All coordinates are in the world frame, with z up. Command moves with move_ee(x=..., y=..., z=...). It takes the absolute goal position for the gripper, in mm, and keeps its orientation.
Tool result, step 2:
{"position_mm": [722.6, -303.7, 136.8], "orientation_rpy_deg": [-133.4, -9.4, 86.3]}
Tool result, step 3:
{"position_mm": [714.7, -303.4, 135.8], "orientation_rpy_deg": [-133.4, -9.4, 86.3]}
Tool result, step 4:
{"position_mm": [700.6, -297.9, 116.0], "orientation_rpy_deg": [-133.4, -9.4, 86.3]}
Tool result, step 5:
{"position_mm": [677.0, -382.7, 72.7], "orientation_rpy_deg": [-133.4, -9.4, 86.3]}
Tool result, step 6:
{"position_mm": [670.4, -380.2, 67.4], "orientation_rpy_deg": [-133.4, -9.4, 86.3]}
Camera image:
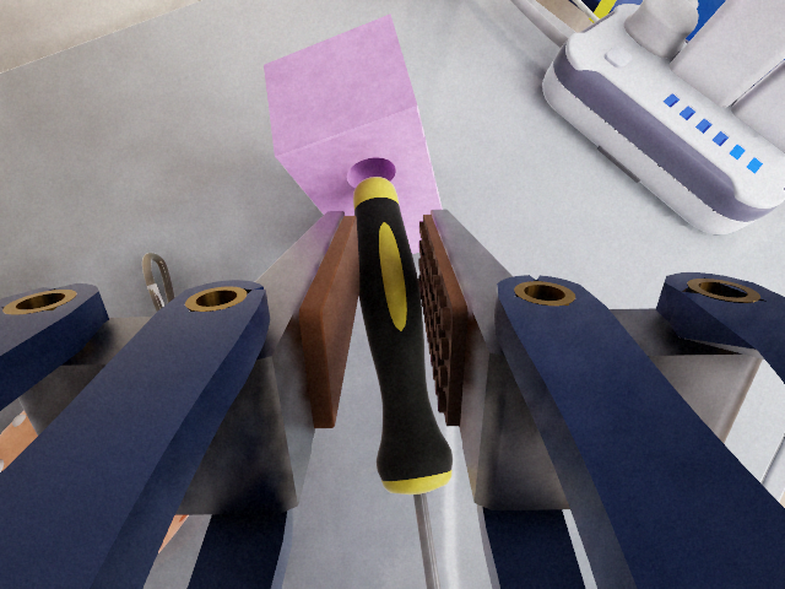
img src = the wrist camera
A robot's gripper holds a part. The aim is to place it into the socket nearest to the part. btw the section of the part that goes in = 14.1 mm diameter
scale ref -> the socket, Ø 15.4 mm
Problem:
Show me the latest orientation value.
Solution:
[-133.4, -9.4, 86.3]
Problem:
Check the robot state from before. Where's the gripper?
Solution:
[670.4, -380.2, 67.4]
